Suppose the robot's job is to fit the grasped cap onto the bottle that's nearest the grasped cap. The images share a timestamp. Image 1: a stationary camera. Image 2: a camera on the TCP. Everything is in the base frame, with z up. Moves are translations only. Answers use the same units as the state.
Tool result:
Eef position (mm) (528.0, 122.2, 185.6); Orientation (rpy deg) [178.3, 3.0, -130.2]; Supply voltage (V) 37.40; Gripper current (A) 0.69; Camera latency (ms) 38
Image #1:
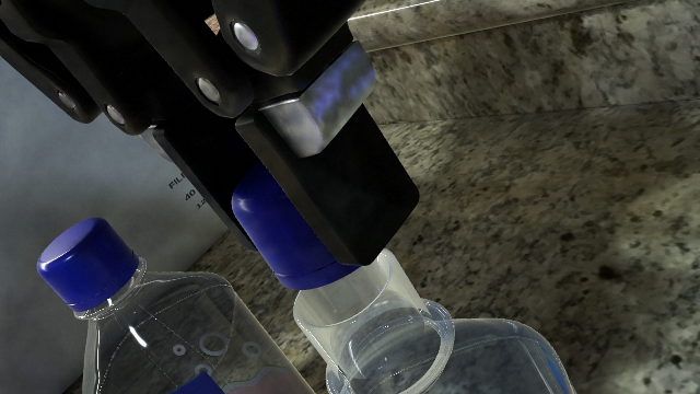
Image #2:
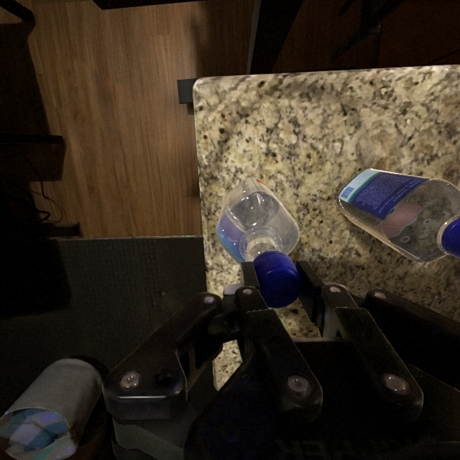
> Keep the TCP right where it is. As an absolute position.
(528.0, 122.2, 185.6)
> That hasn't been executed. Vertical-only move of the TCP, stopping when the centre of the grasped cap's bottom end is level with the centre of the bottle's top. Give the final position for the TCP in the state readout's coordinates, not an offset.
(528.0, 122.2, 180.5)
